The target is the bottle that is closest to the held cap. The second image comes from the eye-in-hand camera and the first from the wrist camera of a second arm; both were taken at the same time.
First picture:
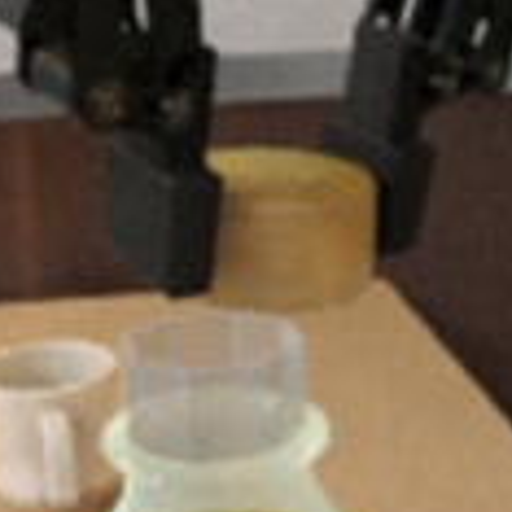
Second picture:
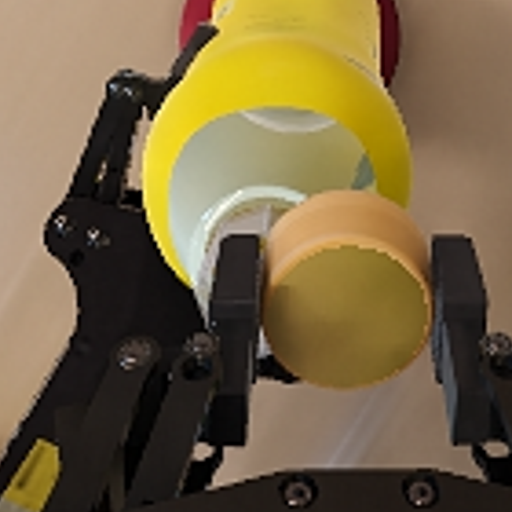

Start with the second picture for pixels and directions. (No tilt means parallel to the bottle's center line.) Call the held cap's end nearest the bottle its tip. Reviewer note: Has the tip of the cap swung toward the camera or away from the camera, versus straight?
The tip has swung 7° toward the camera.

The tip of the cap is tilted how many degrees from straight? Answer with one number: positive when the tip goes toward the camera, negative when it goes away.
+7°

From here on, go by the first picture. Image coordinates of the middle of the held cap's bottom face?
[266, 275]

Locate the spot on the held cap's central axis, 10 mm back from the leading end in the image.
[269, 211]

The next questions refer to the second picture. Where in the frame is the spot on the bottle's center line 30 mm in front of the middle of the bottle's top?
[250, 384]

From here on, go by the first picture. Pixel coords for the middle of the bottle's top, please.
[211, 338]

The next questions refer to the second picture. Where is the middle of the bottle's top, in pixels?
[262, 294]

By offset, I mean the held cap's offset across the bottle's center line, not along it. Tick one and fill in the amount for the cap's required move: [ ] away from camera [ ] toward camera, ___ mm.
Away from camera, 9 mm

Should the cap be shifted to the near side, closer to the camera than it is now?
No

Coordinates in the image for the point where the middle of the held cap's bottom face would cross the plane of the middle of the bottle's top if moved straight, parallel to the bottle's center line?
[344, 254]

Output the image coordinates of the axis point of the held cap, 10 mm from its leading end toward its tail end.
[346, 296]

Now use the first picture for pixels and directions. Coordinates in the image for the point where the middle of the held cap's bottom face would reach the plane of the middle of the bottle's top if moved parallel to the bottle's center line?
[267, 302]

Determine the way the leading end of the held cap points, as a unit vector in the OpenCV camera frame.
[-0.04, 0.92, 0.40]

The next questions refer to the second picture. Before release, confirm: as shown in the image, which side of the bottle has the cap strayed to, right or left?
Right

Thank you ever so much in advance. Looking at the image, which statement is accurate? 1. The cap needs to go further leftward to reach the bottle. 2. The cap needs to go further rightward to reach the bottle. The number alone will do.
1

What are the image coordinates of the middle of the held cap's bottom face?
[345, 264]

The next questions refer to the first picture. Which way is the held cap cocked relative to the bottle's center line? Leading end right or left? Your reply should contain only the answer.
Left

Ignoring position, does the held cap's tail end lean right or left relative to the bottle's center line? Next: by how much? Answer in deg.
4° right

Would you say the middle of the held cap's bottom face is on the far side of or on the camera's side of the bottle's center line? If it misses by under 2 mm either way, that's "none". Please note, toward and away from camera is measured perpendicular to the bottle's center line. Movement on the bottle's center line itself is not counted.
Far side
